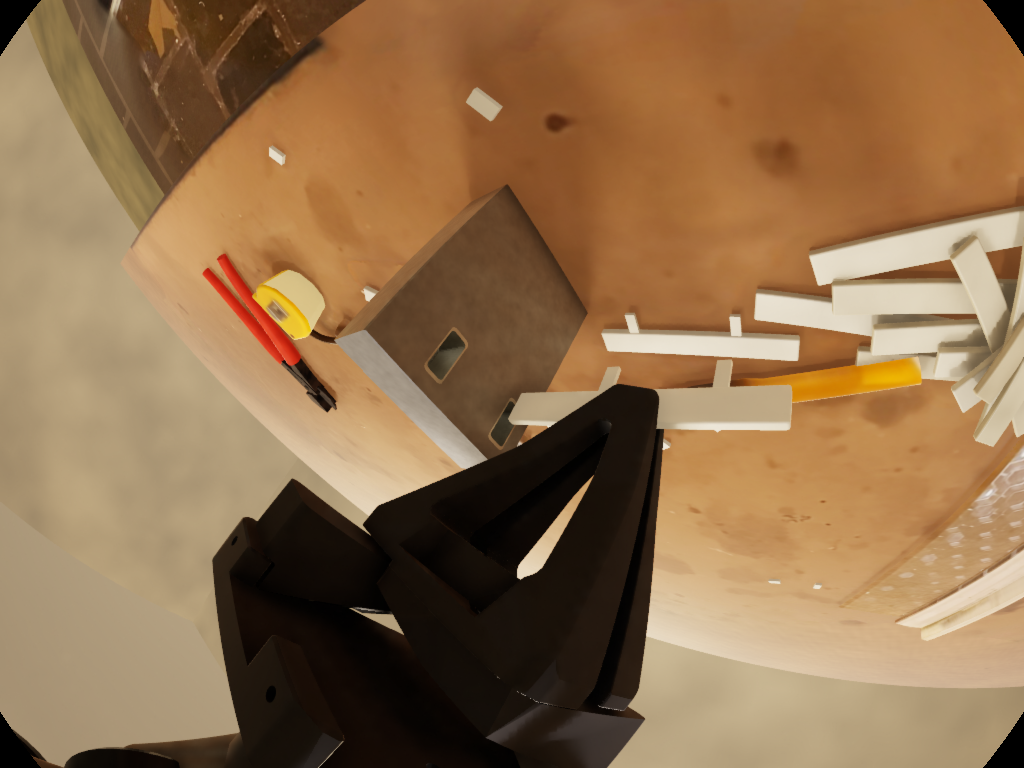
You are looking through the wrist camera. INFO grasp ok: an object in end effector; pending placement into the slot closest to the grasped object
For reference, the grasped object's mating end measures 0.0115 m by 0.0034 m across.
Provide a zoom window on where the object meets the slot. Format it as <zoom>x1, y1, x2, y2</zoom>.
<zoom>470, 320, 610, 460</zoom>
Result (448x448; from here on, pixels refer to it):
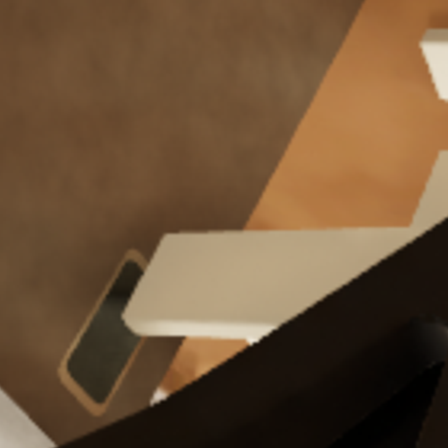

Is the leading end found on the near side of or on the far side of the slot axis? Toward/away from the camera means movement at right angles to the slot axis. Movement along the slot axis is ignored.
far side

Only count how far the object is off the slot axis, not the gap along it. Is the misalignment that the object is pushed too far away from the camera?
Yes

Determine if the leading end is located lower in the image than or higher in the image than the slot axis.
higher

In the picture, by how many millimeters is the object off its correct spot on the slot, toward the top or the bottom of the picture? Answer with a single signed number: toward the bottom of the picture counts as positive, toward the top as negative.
-5.1 mm

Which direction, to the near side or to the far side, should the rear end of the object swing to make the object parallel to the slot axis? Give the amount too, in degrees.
1.3 degrees to the near side

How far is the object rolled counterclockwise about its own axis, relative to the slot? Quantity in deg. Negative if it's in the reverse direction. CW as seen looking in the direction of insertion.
+1.9
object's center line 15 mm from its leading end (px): (263, 283)
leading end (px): (148, 283)
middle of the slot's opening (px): (115, 331)
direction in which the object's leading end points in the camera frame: [-0.74, 0.03, 0.67]
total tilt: 1.4 degrees
